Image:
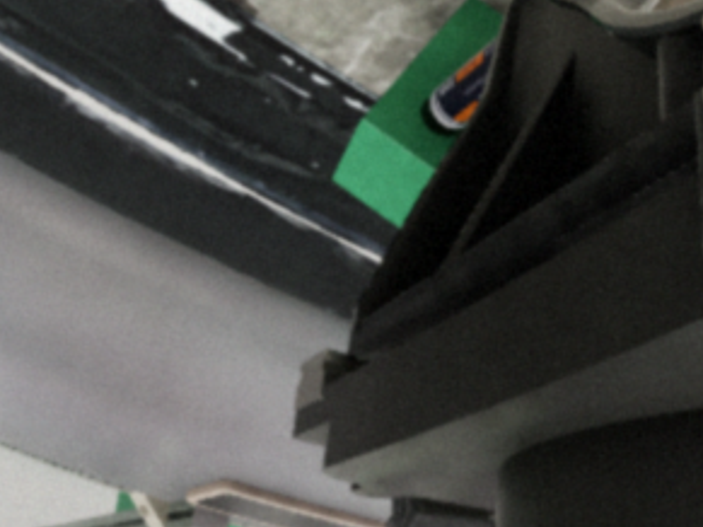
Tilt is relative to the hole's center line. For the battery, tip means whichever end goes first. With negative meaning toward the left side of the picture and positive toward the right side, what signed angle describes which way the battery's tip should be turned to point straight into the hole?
+12°
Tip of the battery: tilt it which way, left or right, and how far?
12° to the right
